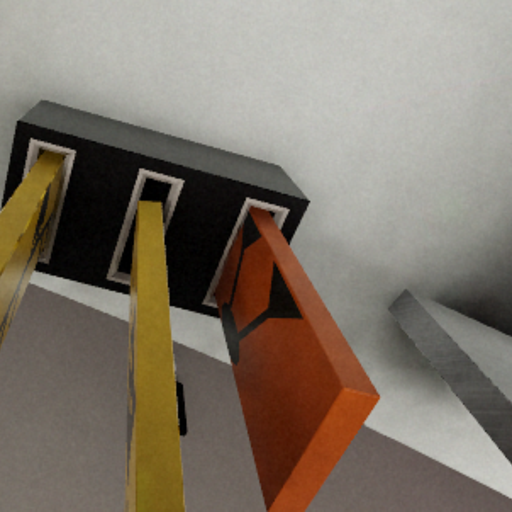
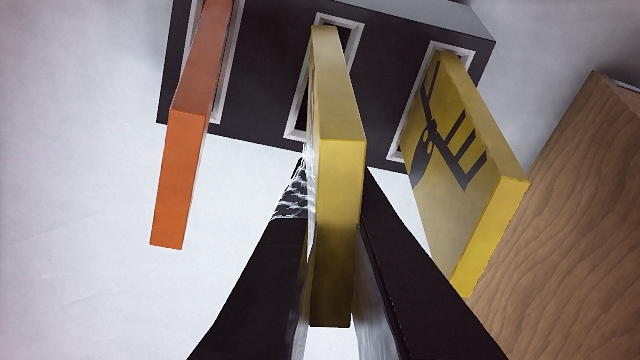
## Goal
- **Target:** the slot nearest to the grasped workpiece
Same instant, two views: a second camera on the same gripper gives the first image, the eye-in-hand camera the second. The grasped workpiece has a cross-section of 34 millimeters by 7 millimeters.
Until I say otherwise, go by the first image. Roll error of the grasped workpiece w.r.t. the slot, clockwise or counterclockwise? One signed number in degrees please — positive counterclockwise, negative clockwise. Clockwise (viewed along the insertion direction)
+11
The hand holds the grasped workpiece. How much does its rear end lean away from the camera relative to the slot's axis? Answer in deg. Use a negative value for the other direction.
+10
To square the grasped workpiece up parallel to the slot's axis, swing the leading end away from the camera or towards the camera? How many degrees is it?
away, 10°
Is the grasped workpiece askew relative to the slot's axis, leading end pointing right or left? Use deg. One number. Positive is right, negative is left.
-1
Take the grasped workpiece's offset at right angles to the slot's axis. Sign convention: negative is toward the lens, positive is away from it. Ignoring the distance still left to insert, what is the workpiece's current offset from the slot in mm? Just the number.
2
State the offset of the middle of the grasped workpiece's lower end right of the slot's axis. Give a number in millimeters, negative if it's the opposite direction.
+1
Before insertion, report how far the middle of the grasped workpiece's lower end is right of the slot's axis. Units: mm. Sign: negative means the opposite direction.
+1
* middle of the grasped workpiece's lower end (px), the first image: [144, 245]
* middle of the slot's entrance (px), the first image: [143, 232]
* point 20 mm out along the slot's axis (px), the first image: [142, 267]
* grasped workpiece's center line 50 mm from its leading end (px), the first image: [147, 402]
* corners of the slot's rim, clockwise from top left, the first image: [143, 175], [176, 184], [142, 283], [113, 276]
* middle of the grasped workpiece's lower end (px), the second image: [320, 84]
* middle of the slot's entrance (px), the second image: [321, 83]
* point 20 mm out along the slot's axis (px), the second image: [325, 115]
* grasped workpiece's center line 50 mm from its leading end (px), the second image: [326, 145]
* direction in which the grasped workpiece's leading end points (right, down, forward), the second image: [-0.03, -0.41, 0.91]
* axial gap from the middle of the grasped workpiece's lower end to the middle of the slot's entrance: 5 mm
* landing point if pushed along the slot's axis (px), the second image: [319, 77]
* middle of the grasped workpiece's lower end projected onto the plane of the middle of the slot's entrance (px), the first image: [144, 237]
